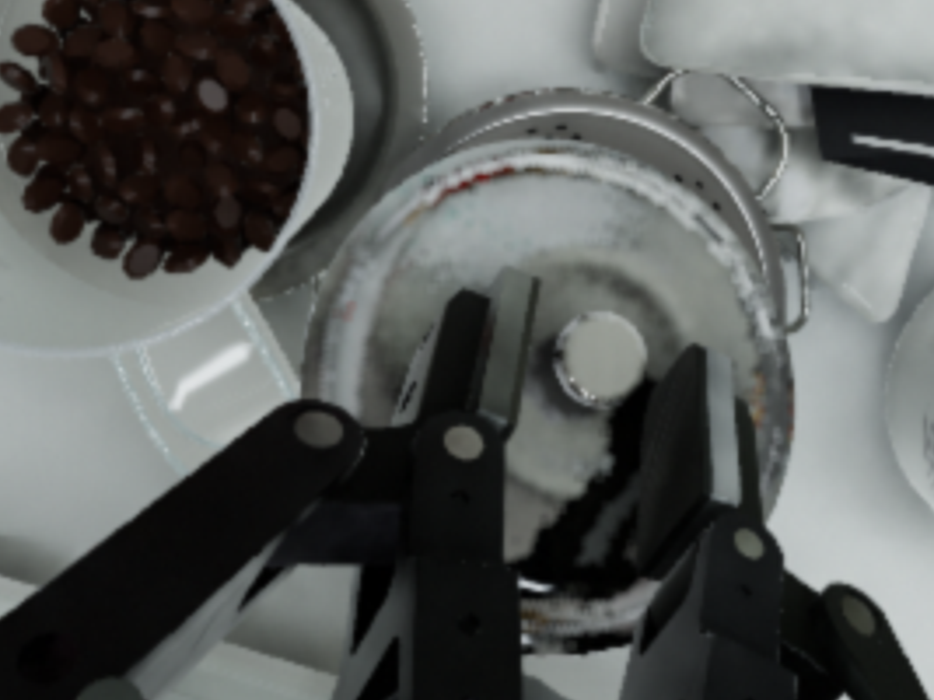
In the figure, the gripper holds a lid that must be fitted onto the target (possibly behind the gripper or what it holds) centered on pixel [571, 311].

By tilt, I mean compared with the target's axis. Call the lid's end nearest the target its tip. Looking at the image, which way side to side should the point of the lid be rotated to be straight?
Right

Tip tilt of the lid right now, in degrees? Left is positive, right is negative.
+18°

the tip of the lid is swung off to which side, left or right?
left

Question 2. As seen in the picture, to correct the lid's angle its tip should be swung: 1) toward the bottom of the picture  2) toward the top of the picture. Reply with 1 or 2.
2

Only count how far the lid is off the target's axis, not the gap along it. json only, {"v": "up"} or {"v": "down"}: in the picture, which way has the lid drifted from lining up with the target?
{"v": "down"}

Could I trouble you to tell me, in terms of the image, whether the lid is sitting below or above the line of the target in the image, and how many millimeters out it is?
Below, 4.6 mm

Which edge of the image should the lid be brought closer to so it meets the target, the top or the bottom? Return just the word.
top
